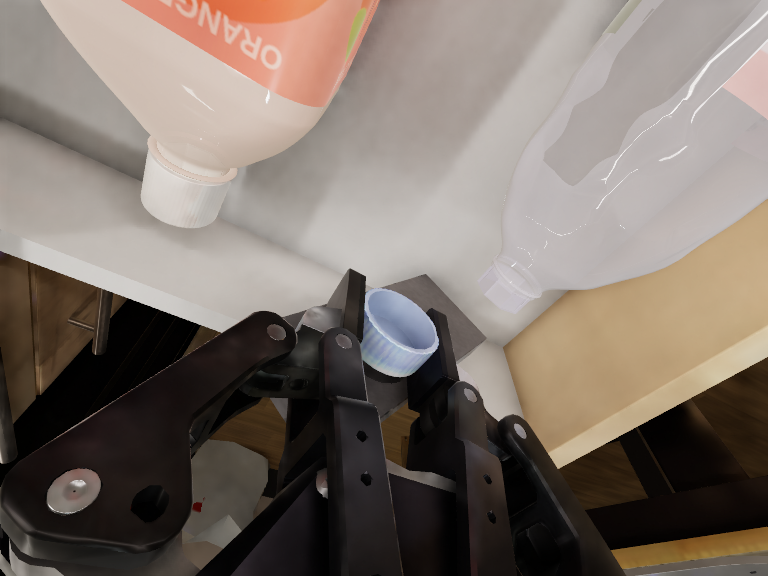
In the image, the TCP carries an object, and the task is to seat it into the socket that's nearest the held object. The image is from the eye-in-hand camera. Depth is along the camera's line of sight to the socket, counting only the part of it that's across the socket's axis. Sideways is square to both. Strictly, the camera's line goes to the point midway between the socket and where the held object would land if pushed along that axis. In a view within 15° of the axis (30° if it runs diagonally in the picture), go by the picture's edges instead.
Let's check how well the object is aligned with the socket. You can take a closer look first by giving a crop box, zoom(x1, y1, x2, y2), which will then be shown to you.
zoom(240, 270, 420, 450)
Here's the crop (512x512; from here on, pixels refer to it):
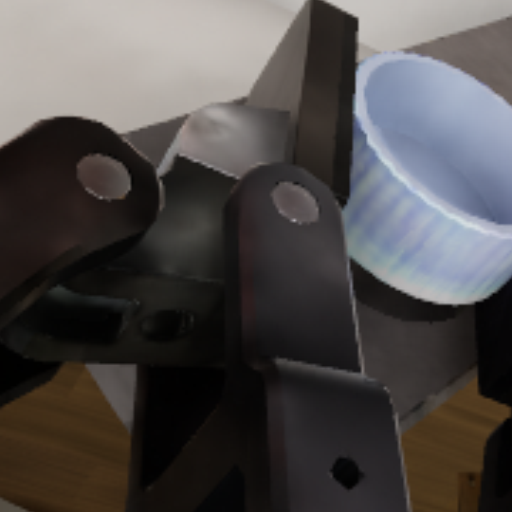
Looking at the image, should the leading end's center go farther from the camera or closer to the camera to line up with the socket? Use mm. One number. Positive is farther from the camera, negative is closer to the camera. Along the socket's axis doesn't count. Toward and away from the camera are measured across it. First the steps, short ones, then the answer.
Leading end at (405, 209), socket at (391, 224)
Gap along the axis ≈ 15.9 mm
Pushed straight in, it lands at (351, 275)
Its miss has a component of 65.1 px closer to the camera
Scale that way ≈ 4.69 px/mm
Offset = 65.1 / 4.69 = 13.9 mm
So: 13.9
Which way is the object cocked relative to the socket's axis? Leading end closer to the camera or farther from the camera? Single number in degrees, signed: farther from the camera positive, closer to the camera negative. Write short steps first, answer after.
Leading end at (405, 209)
10 mm back along its center line: (444, 159)
If it were straight, that would be at (442, 163)
The difference has a component of 4.5 px farther from the camera
At about 4.67 px/mm, that's 4.5 / 4.67 = 1.0 mm
Its back end leans asin(1.0 / 10) = 6° that way, so its leading end points closer to the camera
So: -6
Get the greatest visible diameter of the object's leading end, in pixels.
242 px
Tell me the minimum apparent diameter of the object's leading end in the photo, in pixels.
139 px
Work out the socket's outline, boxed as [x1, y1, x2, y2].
[291, 138, 486, 322]
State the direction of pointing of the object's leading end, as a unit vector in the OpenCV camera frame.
[-0.51, 0.72, 0.47]
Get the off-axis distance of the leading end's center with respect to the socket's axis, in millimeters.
13.9 mm
